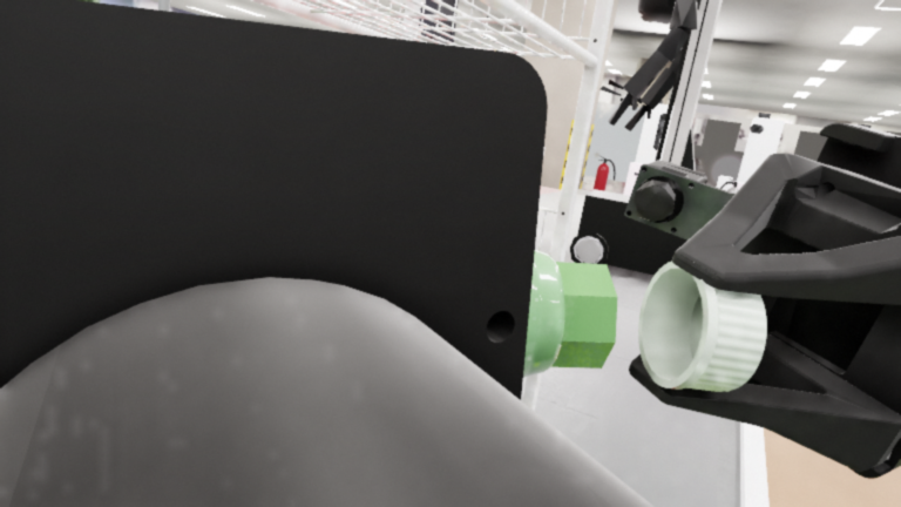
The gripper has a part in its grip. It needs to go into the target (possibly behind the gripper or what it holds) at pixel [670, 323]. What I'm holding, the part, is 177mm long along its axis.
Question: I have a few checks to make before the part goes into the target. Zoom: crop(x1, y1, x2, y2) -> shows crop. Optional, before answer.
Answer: crop(480, 210, 750, 480)
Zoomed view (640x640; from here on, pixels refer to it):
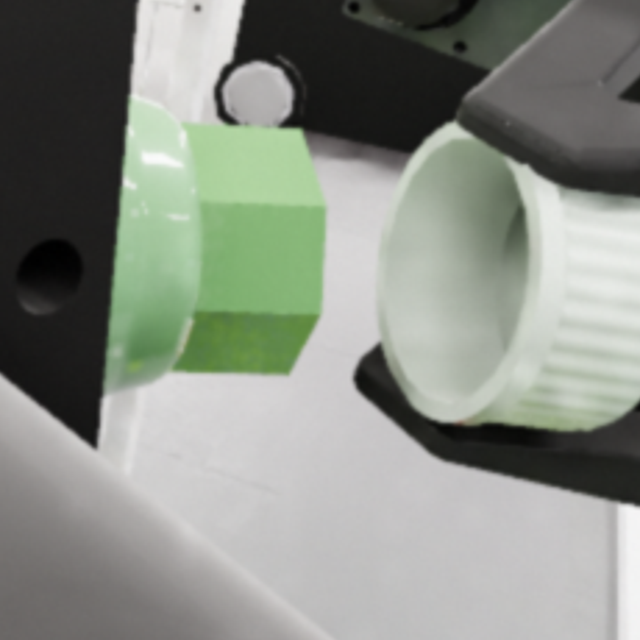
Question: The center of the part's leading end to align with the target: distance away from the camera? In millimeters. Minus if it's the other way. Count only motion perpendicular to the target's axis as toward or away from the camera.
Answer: -0.5
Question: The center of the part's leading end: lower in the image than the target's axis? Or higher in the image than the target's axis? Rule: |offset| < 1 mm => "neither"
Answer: neither
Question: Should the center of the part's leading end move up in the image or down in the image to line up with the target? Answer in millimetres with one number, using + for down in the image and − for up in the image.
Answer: 0.0
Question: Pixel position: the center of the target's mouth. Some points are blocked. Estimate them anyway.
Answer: [451, 268]
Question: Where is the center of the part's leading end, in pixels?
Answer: [276, 246]
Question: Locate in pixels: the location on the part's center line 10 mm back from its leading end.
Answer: [183, 243]
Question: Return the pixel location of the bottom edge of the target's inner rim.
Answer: [439, 402]
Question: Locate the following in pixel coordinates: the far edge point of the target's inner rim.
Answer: [387, 260]
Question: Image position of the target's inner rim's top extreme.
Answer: [464, 136]
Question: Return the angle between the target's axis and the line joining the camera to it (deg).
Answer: 60
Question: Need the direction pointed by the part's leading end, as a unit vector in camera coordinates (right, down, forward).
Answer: [0.99, 0.05, 0.12]
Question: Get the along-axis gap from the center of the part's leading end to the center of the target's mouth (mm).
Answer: 19.7
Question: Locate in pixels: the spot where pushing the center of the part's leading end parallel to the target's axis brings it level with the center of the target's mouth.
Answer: [449, 268]
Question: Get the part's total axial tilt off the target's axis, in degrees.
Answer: 5
